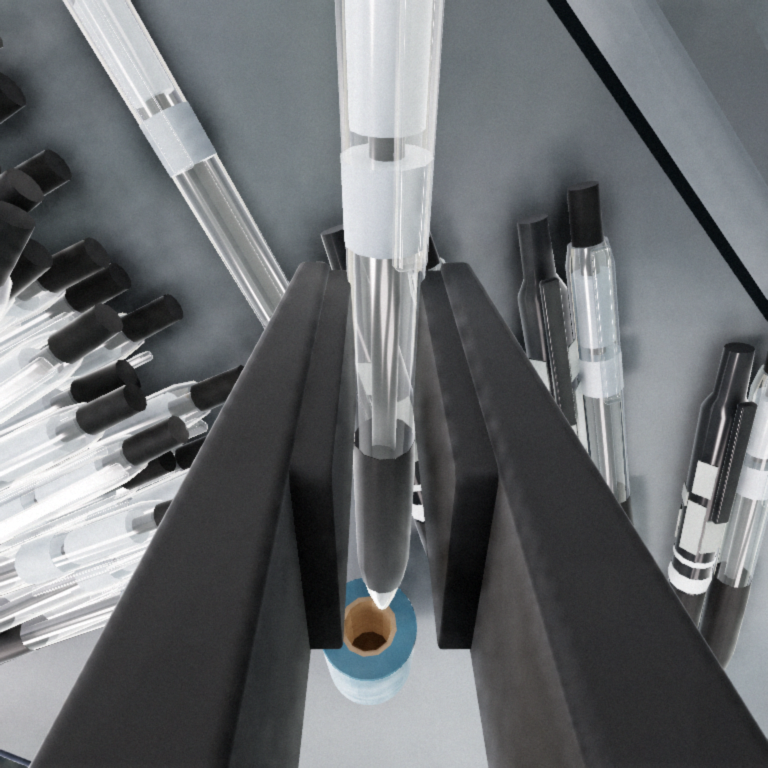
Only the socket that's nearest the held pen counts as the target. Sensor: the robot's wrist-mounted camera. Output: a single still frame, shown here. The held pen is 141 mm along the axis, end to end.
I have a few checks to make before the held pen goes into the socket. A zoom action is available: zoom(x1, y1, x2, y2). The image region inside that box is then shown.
zoom(300, 490, 490, 680)
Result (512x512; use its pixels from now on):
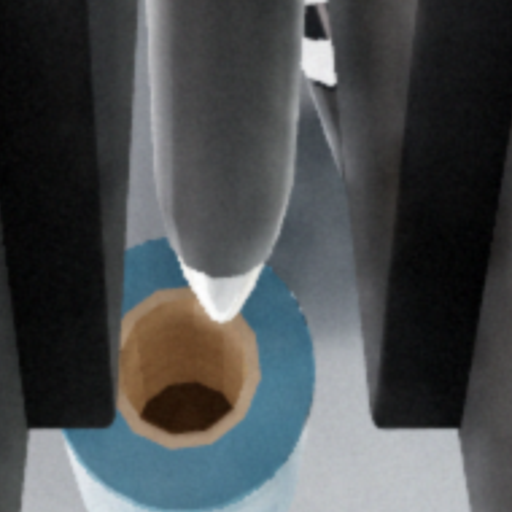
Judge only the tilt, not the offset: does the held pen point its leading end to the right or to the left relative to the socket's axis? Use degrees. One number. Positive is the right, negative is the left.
-1
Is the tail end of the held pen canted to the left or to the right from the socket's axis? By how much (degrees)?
right, 1°
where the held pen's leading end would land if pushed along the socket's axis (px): (221, 364)
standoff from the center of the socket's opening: 15.8 mm
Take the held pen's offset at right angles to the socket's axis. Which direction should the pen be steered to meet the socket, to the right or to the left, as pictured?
It should be steered to the left.
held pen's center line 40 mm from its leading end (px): (224, 27)
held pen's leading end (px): (222, 310)
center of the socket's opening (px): (183, 364)
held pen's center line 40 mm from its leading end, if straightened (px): (223, 114)
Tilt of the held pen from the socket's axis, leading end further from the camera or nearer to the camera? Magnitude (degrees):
nearer, 10°
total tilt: 10°
